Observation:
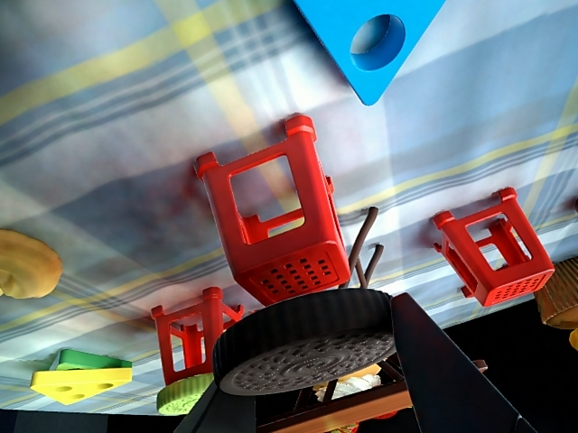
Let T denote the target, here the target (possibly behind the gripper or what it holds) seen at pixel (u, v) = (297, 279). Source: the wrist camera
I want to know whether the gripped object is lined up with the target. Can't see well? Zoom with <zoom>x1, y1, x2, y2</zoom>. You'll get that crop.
<zoom>180, 93, 520, 433</zoom>
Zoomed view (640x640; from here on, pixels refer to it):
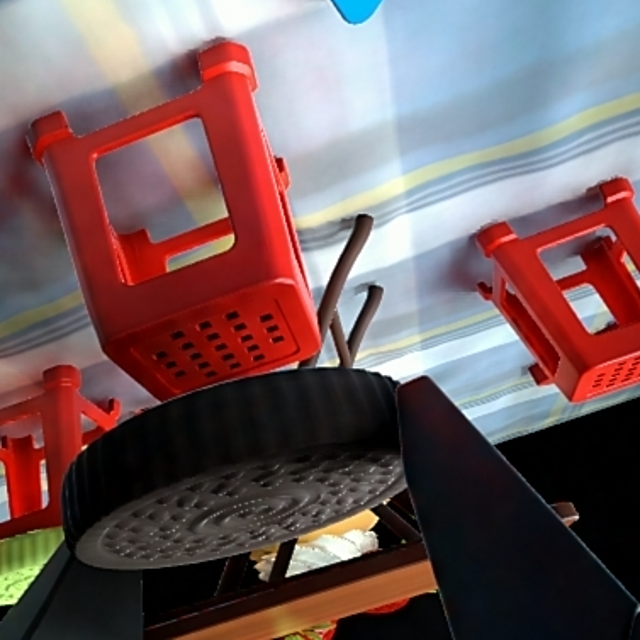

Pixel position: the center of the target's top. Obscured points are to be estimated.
[221, 350]

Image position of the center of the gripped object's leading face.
[238, 447]

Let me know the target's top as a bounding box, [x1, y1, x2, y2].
[89, 272, 327, 410]

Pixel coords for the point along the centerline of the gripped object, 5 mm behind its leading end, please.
[248, 486]

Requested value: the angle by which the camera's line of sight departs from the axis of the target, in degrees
65 deg

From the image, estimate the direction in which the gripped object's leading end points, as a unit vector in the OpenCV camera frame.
[-0.22, -0.78, 0.59]

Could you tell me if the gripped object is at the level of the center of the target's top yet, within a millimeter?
no

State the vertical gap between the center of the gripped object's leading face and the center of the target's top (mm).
15.2 mm

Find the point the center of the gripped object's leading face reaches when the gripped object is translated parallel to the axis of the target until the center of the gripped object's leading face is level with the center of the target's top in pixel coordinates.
[211, 343]

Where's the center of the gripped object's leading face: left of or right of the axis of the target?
left

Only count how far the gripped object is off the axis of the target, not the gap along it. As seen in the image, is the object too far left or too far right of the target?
Too far left

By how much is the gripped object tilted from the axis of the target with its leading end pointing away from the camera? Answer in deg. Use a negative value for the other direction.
1

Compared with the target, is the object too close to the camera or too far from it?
Too close

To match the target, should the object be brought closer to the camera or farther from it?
Farther
